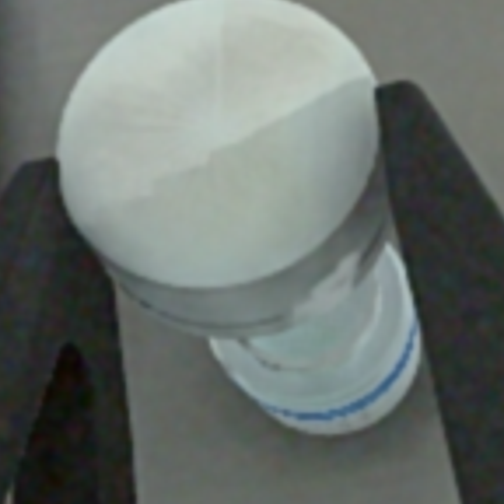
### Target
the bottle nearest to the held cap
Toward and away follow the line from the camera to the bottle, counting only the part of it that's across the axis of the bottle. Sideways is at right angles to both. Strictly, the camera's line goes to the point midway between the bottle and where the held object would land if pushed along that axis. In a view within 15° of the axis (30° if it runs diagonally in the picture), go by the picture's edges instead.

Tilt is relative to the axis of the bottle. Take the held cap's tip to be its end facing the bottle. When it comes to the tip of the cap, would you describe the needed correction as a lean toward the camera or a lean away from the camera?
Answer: Away
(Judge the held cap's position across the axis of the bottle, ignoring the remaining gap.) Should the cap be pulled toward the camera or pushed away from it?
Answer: pushed
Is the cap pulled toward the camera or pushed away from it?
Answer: pulled
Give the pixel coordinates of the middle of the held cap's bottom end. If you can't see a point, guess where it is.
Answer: x=243, y=189
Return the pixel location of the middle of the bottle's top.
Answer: x=297, y=290
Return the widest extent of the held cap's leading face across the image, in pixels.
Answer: 311
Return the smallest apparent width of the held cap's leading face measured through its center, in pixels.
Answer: 277
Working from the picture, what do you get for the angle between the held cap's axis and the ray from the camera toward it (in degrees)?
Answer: 26
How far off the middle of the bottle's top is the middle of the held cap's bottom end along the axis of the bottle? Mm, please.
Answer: 55.0 mm
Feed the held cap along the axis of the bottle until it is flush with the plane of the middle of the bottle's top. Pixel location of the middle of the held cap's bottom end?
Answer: x=322, y=328
